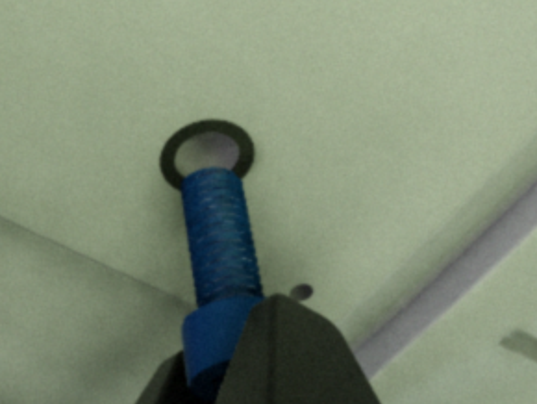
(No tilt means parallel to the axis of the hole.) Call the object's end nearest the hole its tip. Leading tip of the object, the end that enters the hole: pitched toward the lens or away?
Toward the lens
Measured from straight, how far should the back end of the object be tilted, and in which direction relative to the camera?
13°, toward the camera
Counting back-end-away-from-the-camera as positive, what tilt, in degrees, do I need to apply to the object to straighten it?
-13 degrees
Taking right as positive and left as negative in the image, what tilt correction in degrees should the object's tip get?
-4°
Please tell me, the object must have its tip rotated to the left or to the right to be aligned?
To the left.
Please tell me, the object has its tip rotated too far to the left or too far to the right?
Too far to the right.
